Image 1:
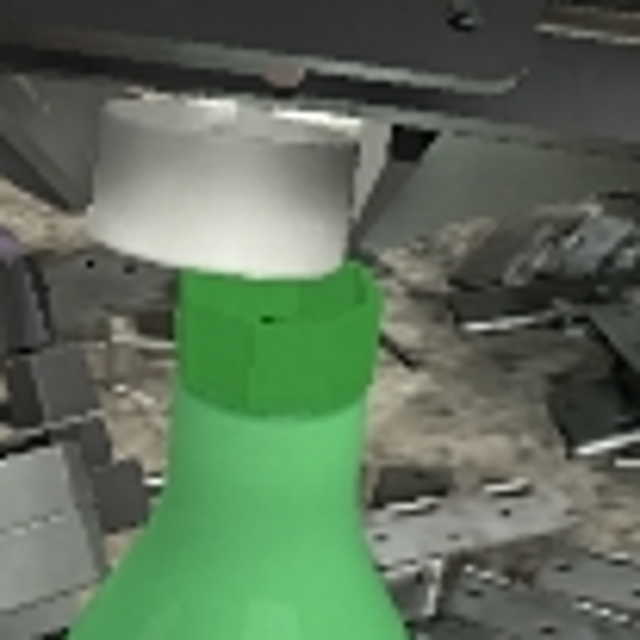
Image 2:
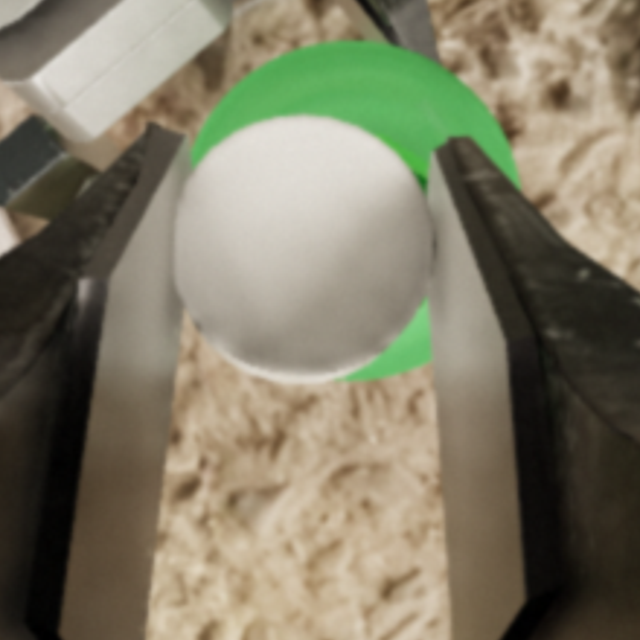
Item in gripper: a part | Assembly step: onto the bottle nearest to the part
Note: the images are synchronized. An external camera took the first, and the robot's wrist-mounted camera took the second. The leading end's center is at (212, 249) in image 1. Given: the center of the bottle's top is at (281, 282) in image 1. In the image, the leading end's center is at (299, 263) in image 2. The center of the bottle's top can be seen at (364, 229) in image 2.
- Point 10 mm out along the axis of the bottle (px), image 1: (288, 203)
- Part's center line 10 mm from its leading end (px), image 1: (224, 163)
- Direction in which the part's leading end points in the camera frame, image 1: [-0.14, 0.98, 0.17]
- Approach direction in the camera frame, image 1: [-0.07, 0.92, 0.39]
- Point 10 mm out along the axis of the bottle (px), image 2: (366, 232)
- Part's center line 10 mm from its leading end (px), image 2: (301, 249)
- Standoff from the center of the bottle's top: 0.0051 m
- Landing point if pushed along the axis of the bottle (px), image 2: (300, 261)
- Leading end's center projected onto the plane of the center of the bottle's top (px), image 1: (209, 289)

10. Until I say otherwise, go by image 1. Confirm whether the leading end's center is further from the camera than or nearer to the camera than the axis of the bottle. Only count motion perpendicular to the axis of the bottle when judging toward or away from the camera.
Nearer

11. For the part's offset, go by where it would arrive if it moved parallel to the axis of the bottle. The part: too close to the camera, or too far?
Too close

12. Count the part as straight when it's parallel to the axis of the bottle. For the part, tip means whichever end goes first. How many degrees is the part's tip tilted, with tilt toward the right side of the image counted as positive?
-4°

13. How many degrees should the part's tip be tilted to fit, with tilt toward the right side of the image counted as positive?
4°

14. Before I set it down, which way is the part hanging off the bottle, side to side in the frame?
Left

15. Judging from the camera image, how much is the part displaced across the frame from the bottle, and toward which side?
8.3 mm toward the left

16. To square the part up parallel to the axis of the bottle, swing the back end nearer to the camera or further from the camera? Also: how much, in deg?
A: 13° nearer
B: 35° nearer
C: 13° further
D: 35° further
A

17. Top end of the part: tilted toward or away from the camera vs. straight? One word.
away

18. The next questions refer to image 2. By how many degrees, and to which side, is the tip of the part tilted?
3° to the left

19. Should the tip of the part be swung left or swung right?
It should be swung right.
